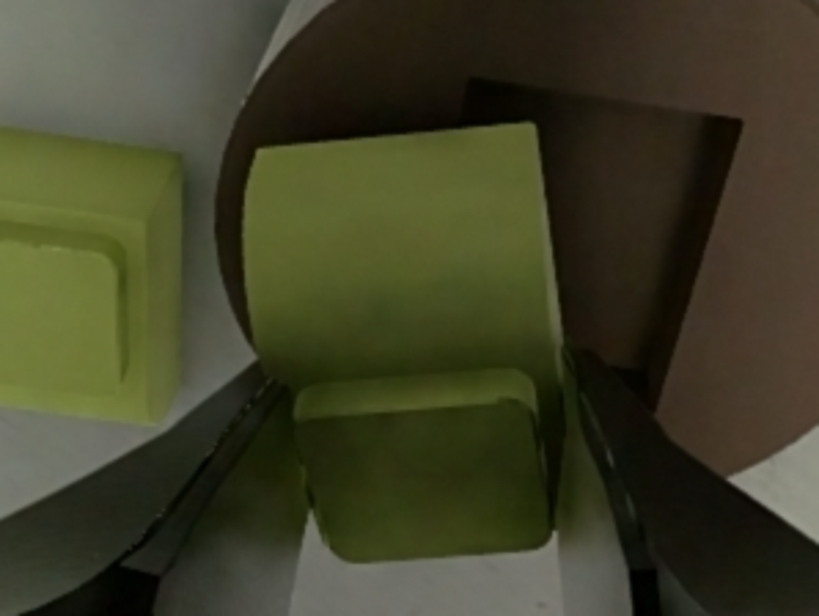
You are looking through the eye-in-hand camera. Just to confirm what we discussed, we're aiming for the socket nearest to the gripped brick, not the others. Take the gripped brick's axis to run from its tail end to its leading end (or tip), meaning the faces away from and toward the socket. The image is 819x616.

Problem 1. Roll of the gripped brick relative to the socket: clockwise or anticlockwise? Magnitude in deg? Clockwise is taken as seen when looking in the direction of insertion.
anticlockwise, 16°

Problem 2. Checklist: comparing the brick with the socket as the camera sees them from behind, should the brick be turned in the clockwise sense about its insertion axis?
Yes

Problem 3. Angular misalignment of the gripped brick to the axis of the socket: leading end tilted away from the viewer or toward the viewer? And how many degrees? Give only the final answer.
toward, 4°

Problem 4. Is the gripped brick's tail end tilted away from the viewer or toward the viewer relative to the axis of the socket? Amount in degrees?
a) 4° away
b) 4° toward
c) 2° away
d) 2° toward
a

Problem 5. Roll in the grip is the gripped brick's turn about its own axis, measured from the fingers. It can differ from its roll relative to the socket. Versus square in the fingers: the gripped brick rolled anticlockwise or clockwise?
anticlockwise

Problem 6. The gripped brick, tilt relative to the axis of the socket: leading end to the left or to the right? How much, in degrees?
left, 1°

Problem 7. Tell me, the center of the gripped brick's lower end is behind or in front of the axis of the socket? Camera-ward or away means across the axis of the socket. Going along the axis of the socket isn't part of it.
behind

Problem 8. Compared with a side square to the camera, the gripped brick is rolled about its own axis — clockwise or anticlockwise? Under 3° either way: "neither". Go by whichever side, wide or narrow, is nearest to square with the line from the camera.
anticlockwise

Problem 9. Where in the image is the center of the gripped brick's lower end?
[428, 292]

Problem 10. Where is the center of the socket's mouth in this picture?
[568, 266]

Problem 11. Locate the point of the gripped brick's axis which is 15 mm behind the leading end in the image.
[420, 380]

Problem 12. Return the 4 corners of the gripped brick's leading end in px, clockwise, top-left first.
[255, 147], [535, 120], [572, 413], [341, 432]

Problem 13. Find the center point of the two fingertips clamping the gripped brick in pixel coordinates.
[435, 330]

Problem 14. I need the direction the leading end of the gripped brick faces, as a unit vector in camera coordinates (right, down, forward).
[0.00, -0.60, 0.80]

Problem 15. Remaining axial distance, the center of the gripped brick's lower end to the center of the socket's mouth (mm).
4 mm

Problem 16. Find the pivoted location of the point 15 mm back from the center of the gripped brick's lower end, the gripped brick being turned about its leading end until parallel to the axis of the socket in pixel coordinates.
[417, 373]

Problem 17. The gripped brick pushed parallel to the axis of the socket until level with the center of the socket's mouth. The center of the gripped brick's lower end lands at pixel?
[430, 274]

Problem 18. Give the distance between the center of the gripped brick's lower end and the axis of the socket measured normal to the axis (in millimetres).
18 mm
